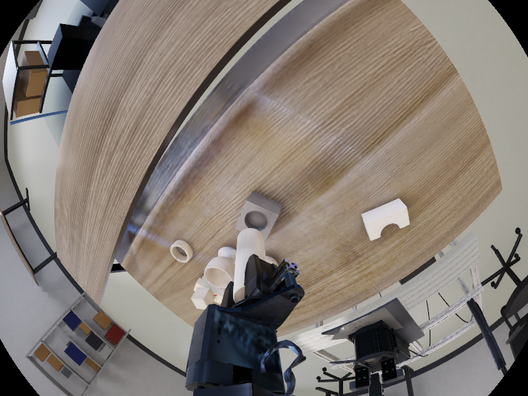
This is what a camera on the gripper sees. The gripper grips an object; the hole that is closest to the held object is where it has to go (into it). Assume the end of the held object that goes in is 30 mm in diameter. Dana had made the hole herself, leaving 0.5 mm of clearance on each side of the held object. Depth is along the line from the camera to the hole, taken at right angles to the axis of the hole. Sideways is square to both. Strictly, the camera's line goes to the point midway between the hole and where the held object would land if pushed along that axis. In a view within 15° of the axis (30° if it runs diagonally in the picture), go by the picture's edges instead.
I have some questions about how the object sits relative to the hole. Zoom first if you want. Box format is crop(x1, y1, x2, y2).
crop(220, 180, 320, 280)
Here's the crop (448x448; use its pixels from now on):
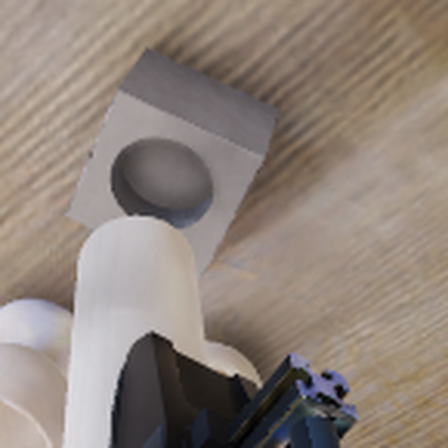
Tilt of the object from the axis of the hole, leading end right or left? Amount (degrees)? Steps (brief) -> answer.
Leading end at [136, 267]
30 mm back along its center line: [138, 333]
If it were straight, that would be at [104, 337]
The difference has a component of 28.6 px right
At about 4.35 px/mm, that's 28.6 / 4.35 = 6.6 mm
Its rear end leans asin(6.6 / 30) = 13° that way, so its leading end points left
So: 13° left
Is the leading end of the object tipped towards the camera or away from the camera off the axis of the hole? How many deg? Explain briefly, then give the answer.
Leading end at [136, 267]
30 mm back along its center line: [138, 333]
If it were straight, that would be at [104, 337]
The difference has a component of 14.7 px towards the camera
At about 3.23 px/mm, that's 14.7 / 3.23 = 4.6 mm
Its rear end leans asin(4.6 / 30) = 9° that way, so its leading end points away from the camera
So: 9° away
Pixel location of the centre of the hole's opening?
[161, 185]
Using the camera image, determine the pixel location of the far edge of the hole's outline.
[142, 225]
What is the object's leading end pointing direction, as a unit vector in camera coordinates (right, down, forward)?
[-0.07, -0.33, 0.94]
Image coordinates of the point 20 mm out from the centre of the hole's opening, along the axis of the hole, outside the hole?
[144, 220]
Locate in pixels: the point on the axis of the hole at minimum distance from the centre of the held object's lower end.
[127, 256]
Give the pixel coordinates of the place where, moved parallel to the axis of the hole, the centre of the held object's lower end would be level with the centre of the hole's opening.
[169, 195]
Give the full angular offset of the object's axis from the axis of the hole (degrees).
15
